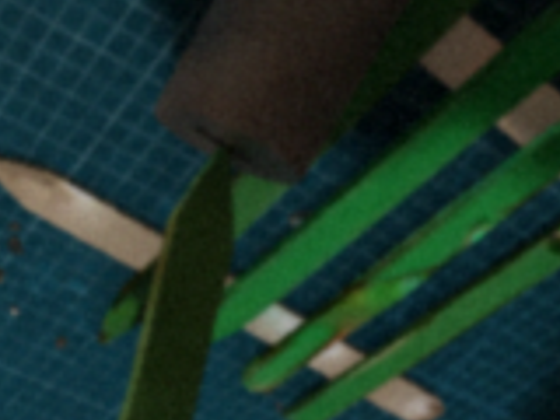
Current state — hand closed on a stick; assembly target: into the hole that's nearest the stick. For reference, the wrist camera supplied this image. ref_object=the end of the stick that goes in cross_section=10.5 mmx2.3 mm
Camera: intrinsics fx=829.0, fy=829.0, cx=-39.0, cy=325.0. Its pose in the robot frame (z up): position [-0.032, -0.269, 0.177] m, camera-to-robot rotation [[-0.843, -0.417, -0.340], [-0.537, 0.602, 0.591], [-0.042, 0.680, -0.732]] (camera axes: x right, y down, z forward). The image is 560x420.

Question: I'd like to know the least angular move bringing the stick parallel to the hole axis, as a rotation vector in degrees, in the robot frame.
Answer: [-27, 0, 1]
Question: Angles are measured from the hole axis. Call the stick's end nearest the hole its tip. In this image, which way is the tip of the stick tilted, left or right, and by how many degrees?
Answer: Left, 12 degrees
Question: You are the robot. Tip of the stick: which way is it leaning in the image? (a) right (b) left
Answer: b
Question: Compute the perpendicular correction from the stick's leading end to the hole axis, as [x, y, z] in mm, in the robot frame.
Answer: [-0.4, 0.3, -0.5]
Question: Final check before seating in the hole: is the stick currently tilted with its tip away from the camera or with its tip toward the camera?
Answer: It is tilted with its tip 24° away from the camera.
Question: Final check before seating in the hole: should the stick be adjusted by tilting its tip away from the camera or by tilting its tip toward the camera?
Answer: It should be adjusted by tilting its tip 24° toward the camera.
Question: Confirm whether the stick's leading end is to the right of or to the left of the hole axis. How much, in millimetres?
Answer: left, 0.1 mm
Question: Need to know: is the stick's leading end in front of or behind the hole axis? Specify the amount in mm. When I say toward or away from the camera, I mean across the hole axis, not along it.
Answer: Hard to tell from this view: probably between 3.0 mm in front and 7.0 mm behind. A closer look or another angle would help.
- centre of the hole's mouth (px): (225, 146)
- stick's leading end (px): (222, 149)
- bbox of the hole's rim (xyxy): [191, 127, 258, 165]
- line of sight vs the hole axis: 78°
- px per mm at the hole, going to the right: 6.8
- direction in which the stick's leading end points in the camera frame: [0.32, -0.89, 0.32]
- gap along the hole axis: 0.8 mm
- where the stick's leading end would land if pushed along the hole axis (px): (225, 145)
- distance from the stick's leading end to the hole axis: 0.7 mm
